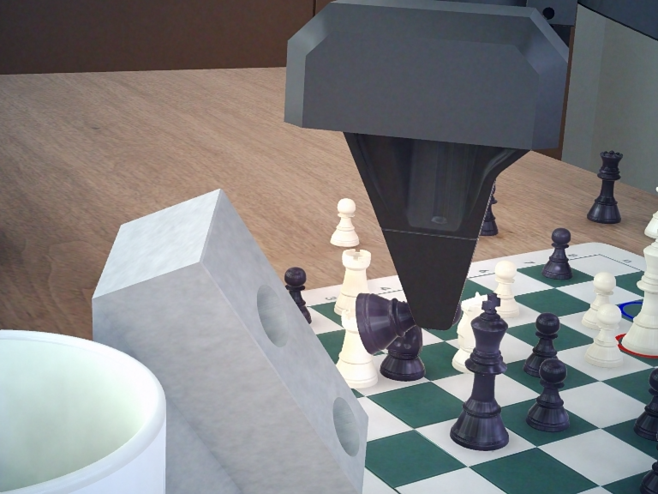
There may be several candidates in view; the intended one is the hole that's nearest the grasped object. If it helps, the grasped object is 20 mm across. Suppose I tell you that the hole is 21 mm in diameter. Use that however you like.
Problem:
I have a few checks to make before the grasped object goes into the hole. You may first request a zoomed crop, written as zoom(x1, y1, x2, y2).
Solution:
zoom(200, 194, 500, 494)
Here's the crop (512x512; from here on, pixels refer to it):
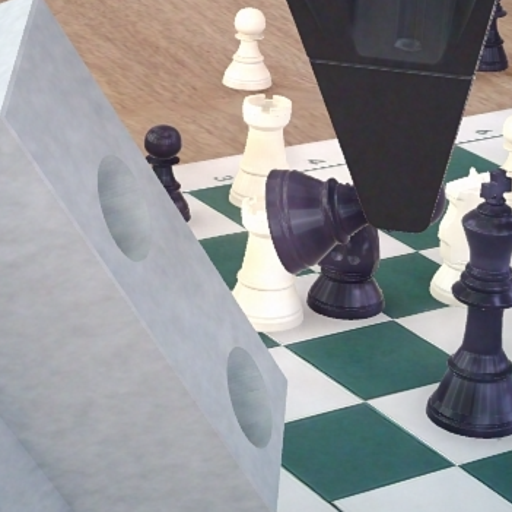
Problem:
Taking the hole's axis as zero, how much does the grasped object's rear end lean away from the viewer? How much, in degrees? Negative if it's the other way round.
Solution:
2
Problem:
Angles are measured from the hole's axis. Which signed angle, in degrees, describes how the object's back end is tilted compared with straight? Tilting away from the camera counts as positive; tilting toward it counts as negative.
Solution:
+2°
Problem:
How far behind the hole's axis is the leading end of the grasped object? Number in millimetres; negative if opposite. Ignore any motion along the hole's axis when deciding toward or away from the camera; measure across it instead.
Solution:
8
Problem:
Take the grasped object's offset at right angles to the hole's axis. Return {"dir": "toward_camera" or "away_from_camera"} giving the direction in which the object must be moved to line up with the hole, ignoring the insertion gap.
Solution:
{"dir": "toward_camera"}
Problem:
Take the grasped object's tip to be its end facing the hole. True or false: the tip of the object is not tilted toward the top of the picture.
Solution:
False
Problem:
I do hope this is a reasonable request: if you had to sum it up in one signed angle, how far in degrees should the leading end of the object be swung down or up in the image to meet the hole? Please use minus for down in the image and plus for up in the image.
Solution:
-5°
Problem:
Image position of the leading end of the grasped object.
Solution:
[282, 222]
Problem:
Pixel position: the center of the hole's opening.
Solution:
[124, 208]
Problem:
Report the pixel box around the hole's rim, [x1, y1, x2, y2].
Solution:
[97, 154, 151, 262]
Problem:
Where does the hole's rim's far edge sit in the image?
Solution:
[145, 202]
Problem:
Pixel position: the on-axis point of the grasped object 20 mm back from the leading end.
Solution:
[385, 201]
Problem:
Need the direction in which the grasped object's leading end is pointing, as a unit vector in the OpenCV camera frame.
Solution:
[-0.93, 0.21, 0.30]
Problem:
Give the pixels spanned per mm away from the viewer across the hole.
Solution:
2.1
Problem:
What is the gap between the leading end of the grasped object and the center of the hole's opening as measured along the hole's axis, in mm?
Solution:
26 mm
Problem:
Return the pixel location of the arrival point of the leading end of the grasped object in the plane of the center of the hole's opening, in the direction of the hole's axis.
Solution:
[158, 260]
